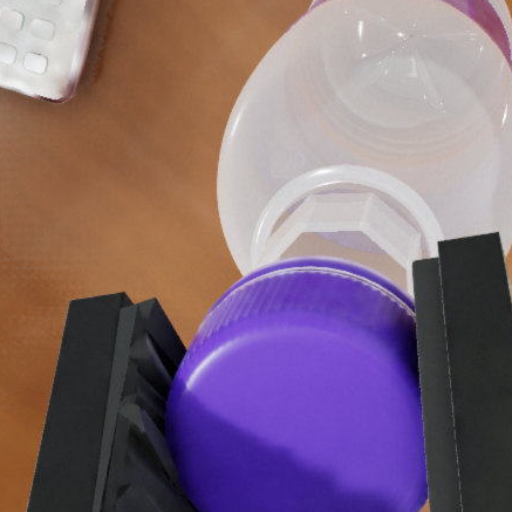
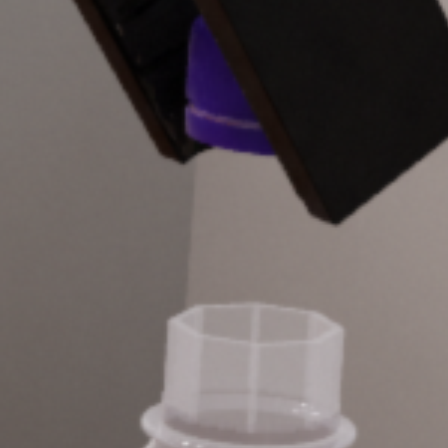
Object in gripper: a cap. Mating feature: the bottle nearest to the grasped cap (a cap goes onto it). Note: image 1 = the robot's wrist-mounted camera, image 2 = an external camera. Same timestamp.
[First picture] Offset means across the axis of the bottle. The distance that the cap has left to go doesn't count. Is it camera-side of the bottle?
Yes.

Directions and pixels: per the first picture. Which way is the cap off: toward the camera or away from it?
Toward the camera, 3 mm.
